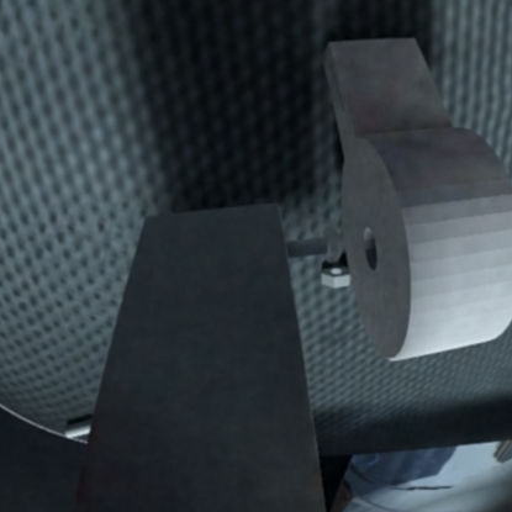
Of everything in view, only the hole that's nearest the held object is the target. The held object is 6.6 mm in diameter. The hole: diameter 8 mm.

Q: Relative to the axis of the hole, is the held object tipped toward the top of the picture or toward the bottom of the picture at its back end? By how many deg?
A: 1° up
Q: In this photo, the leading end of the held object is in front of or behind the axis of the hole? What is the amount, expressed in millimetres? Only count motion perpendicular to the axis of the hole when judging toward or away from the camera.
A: 2.9 mm behind
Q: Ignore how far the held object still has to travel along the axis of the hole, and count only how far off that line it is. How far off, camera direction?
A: 2.9 mm too far from the camera.
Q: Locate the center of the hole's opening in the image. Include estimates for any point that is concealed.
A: [370, 249]
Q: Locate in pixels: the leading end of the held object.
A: [340, 243]
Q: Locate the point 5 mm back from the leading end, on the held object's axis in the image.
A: [314, 246]
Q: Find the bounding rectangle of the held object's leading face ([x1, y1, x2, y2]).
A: [336, 225, 345, 260]
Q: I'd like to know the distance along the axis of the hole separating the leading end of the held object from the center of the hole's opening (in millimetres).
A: 4.7
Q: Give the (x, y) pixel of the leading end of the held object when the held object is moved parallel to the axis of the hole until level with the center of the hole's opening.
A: [364, 239]
